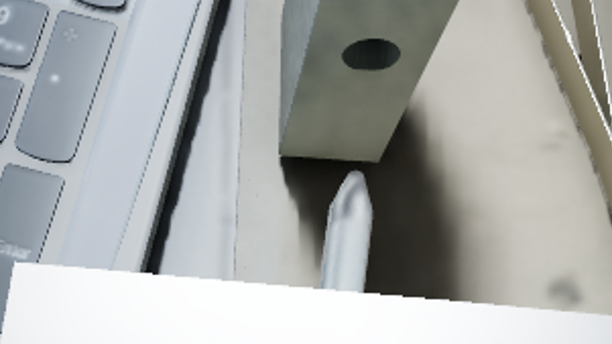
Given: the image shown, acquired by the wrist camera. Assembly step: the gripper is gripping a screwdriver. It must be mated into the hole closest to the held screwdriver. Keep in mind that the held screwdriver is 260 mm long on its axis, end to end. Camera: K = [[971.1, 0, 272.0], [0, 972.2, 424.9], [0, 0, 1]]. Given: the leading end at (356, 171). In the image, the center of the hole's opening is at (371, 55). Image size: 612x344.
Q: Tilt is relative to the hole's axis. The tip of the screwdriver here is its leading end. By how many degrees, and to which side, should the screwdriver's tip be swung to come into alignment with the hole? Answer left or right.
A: 6 degrees, left

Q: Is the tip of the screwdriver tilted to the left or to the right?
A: The tip is tilted to the right.

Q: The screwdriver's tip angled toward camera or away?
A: away
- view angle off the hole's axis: 59°
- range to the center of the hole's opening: 19.4 cm
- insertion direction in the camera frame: [0.02, -0.98, 0.17]
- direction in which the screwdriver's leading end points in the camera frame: [0.14, -0.90, 0.40]
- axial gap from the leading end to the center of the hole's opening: 23.0 mm
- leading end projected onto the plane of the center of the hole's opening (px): (357, 54)
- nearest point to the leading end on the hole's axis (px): (370, 172)
